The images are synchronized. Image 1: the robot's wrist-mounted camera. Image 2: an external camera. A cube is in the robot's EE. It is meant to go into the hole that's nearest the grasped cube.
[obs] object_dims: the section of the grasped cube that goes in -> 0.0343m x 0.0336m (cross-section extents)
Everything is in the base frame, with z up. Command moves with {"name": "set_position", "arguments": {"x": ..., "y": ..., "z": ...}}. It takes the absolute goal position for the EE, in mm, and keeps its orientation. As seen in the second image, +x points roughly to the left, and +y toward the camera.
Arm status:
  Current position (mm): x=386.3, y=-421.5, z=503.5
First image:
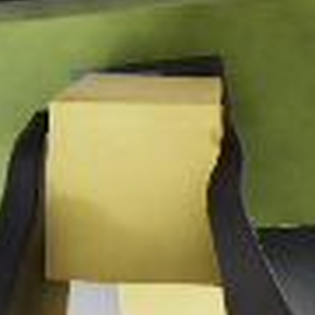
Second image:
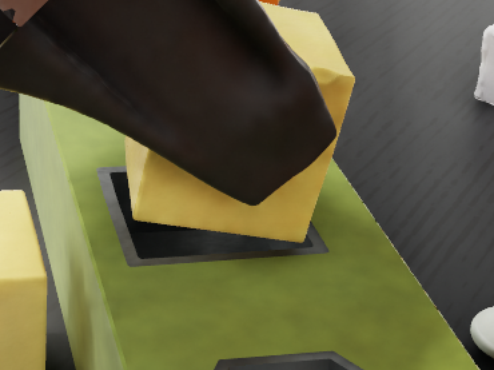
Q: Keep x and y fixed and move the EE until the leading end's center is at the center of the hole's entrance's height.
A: {"name": "set_position", "arguments": {"x": 386.3, "y": -421.5, "z": 499.4}}
